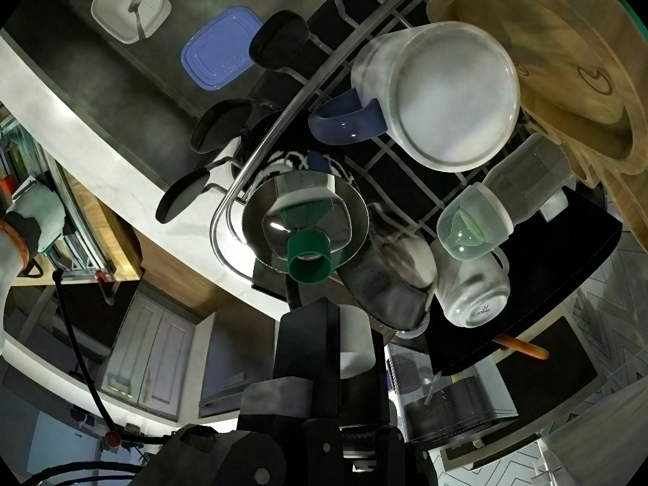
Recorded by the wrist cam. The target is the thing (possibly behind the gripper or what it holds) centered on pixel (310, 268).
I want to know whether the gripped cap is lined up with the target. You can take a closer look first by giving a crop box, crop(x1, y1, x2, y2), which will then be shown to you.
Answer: crop(230, 220, 410, 400)
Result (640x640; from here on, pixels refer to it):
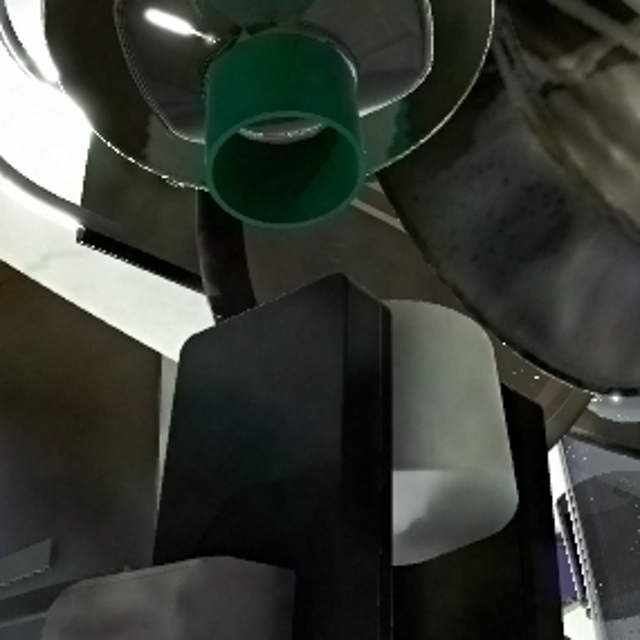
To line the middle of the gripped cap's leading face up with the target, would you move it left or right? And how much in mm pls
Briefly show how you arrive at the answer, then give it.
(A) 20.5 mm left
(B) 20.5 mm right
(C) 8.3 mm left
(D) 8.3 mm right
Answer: Leading end at (382,367), target at (285,173)
Gap along the axis ≈ 28.8 mm
Pushed straight on, it lands at (353,174)
Its miss has a component of 67.2 px right
Scale that way ≈ 8.05 px/mm
Offset = 67.2 / 8.05 = 8.3 mm
Answer: C
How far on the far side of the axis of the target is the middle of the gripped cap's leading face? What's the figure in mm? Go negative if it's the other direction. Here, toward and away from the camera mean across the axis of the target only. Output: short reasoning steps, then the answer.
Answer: Leading end at (382,367), target at (285,173)
Gap along the axis ≈ 28.8 mm
Pushed straight on, it lands at (353,174)
Its miss has a component of 8.6 px away from the camera
Scale that way ≈ 5.73 px/mm
Offset = 8.6 / 5.73 = 1.5 mm
Answer: +1.5
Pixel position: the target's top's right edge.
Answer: (367,164)
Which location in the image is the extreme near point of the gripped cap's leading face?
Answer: (378,299)
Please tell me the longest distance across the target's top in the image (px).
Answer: 162
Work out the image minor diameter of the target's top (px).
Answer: 116
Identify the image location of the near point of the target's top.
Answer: (276,111)
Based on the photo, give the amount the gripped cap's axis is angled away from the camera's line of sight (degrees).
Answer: 56
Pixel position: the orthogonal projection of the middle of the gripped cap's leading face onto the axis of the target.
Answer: (301,368)
